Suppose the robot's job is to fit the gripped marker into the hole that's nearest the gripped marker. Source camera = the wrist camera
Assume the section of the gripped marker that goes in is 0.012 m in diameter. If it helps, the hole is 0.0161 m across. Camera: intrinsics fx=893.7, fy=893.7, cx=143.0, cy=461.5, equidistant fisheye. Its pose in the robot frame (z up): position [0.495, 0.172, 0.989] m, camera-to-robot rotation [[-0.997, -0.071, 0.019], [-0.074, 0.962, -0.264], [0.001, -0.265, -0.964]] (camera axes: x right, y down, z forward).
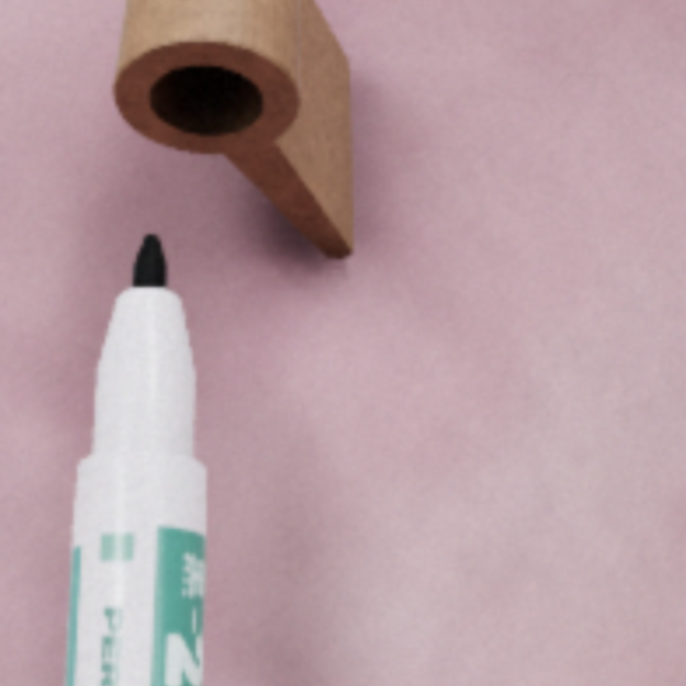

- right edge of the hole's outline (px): [263, 108]

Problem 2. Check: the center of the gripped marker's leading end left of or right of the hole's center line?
left

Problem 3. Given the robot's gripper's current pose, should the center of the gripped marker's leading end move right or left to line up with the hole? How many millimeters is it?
6 mm right

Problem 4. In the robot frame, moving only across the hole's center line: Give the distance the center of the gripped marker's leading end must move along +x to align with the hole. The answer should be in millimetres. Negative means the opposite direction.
-6

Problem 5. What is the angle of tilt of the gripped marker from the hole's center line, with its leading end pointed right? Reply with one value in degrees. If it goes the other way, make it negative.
-3

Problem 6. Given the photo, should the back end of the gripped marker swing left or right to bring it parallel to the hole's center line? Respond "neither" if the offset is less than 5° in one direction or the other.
neither

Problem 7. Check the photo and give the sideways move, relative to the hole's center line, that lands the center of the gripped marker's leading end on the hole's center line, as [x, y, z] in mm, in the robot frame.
[-5.7, 0.1, 2.3]

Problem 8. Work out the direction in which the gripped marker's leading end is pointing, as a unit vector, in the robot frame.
[0.04, -1.00, 0.00]
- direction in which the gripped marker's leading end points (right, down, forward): [0.04, -0.96, 0.26]
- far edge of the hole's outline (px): [202, 135]
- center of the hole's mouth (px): [206, 102]
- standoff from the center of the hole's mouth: 22 mm

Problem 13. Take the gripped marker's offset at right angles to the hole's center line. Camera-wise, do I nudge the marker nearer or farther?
nearer
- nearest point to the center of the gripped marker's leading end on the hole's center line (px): [196, 233]
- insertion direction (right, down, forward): [0.09, -0.96, 0.26]
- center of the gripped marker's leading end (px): [151, 238]
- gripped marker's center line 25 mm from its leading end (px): [144, 419]

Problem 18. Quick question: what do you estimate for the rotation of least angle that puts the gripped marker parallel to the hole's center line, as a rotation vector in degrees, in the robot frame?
[0, 0, -3]
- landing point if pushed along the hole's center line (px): [165, 108]
